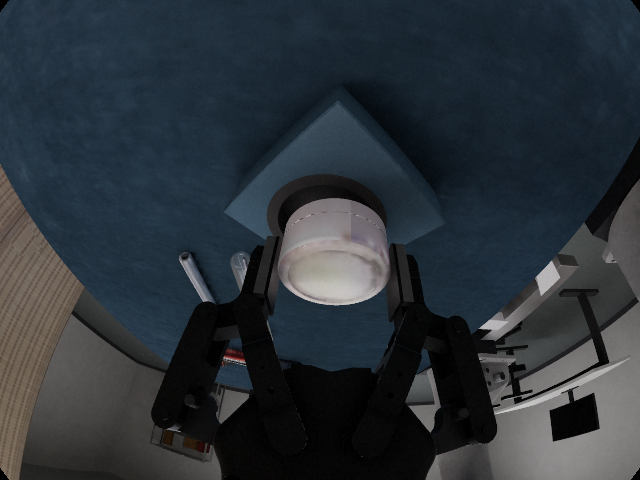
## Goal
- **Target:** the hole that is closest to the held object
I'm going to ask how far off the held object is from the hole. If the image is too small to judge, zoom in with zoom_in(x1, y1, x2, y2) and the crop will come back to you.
zoom_in(220, 90, 460, 330)
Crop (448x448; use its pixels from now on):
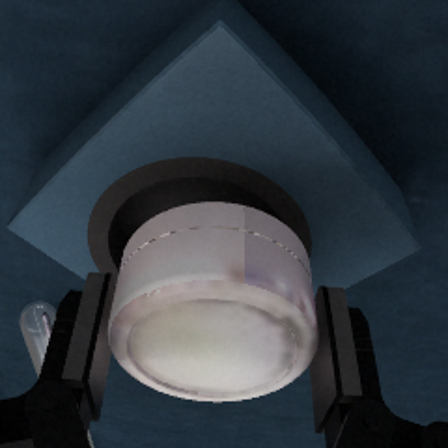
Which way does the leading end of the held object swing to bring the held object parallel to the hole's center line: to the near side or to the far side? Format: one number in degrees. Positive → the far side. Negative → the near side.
0.0
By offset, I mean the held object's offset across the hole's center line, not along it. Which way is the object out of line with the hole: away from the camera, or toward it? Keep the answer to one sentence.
It is out of line toward the camera.
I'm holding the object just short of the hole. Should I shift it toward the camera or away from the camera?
I should shift it away from the camera.
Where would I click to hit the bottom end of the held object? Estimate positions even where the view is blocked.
[215, 271]
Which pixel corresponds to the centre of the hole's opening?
[198, 251]
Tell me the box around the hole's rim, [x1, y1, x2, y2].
[108, 177, 289, 309]
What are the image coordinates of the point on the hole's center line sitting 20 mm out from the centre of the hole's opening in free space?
[193, 295]
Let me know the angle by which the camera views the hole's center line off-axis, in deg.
44.4
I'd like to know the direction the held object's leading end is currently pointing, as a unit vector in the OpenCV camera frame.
[0.07, -0.74, 0.67]
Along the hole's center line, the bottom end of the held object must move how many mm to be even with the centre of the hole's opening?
14.9 mm
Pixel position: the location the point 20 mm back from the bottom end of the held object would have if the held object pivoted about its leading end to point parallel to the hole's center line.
[212, 321]
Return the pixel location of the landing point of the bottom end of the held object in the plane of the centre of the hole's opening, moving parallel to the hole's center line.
[217, 240]
